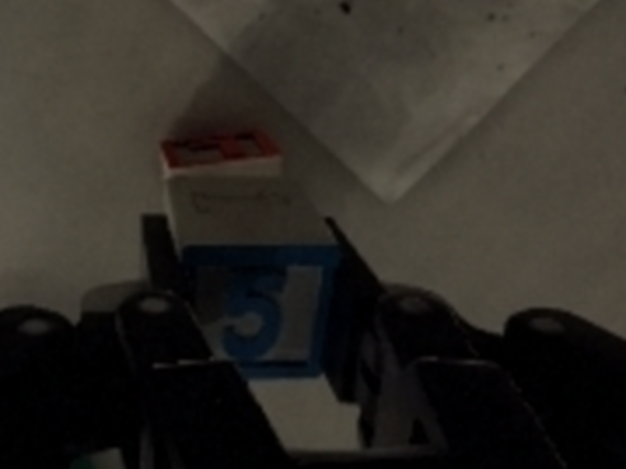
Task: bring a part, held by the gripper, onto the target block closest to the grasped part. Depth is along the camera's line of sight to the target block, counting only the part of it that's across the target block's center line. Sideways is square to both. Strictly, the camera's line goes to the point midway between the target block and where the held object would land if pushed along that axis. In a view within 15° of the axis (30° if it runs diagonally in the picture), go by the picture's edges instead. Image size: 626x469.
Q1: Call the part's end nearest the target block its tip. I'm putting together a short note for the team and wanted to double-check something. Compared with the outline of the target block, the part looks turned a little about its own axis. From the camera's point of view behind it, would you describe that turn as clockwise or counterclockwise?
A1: Clockwise

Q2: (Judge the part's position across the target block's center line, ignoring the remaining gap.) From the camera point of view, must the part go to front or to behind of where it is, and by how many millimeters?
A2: To behind, 7.8 mm

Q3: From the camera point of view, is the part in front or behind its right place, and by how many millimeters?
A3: In front, 7.8 mm

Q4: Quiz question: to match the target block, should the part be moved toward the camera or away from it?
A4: Away from it

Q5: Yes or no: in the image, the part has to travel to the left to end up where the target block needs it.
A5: No

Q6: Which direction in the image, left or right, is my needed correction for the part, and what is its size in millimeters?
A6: Right, 2.6 mm

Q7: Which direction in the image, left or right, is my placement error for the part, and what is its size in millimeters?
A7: Left, 2.6 mm

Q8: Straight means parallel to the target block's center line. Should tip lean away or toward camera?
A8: away

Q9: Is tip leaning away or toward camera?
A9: toward
